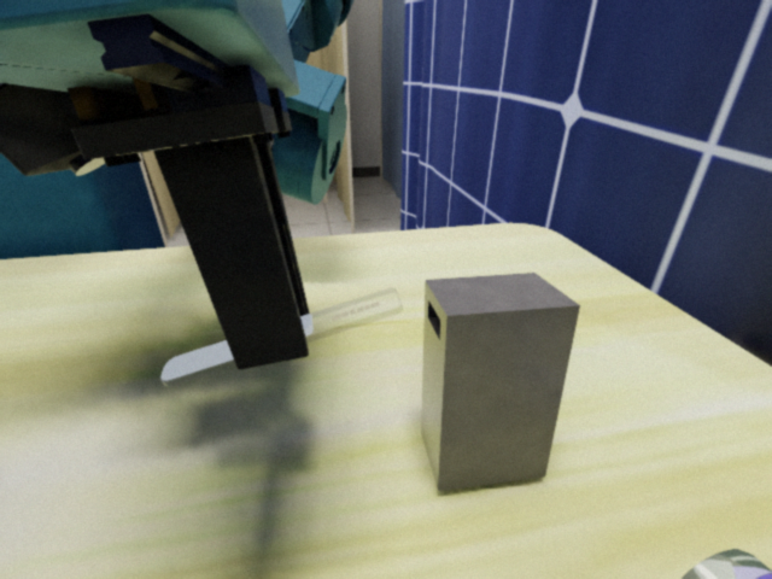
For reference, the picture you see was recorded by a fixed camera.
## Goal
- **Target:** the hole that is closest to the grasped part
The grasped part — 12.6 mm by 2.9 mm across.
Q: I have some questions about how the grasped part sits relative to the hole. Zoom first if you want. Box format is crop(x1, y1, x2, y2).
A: crop(290, 240, 470, 420)
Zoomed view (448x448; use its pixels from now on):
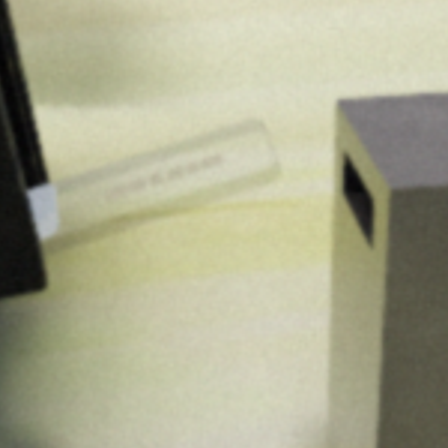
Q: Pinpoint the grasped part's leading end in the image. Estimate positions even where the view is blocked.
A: (271, 145)
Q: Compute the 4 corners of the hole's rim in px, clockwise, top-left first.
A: (344, 148), (374, 201), (372, 251), (342, 193)
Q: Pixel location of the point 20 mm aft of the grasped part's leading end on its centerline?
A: (141, 187)
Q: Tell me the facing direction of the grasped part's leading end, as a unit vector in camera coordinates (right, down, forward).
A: [0.95, -0.31, 0.02]
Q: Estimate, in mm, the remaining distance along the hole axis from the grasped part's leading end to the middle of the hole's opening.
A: 12.0 mm
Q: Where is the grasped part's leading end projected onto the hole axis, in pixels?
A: (277, 203)
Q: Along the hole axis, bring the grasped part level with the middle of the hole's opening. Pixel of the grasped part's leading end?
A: (351, 139)
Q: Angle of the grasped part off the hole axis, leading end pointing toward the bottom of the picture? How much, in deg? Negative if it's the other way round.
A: -13.5
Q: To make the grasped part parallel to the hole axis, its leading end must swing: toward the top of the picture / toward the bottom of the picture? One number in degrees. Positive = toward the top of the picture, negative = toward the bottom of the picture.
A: -13.5
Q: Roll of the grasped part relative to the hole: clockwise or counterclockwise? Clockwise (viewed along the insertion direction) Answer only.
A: Clockwise
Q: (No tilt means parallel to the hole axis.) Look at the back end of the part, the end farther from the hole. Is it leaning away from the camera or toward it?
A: Away
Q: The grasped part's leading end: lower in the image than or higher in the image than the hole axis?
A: Higher
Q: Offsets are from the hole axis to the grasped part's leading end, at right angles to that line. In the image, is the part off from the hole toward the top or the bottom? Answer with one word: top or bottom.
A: top
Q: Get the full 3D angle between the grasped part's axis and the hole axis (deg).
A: 15.0
